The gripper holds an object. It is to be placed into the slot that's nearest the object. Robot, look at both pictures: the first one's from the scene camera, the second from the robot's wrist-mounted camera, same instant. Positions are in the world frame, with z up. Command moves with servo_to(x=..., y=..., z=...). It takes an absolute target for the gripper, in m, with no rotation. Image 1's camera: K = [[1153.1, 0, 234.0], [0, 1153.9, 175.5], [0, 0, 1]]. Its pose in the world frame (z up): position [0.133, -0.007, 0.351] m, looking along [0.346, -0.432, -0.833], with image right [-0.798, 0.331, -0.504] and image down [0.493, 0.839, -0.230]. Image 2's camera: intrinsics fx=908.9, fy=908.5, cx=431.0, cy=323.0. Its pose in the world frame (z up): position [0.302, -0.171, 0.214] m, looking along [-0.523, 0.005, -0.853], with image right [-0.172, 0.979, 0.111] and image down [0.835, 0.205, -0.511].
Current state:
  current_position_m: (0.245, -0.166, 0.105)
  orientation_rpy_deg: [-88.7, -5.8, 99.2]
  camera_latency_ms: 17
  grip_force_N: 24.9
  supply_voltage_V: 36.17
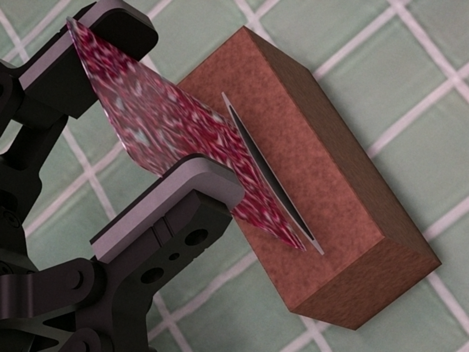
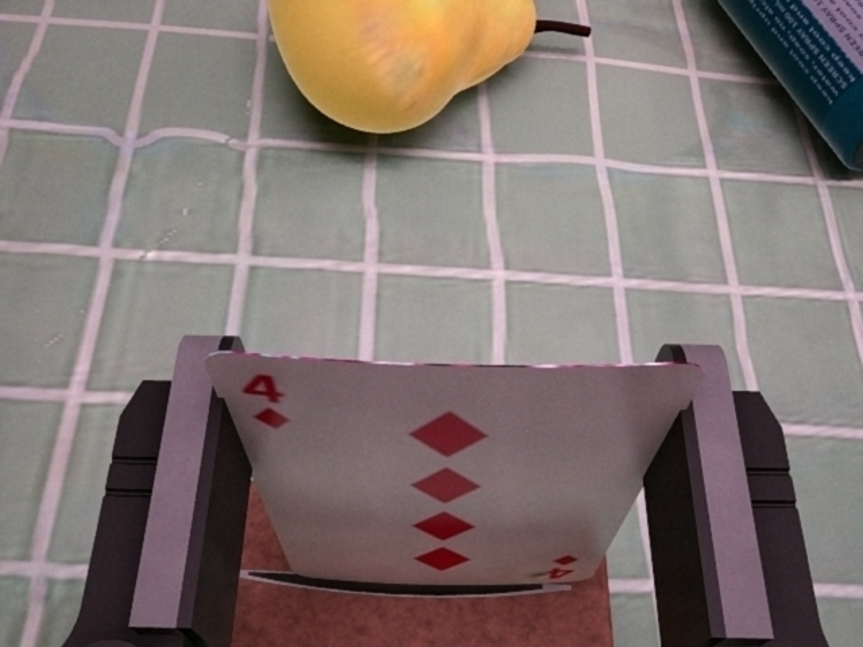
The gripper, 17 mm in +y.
servo_to(x=0.245, y=-0.149, z=0.105)
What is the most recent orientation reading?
[-88.7, -5.8, 99.2]
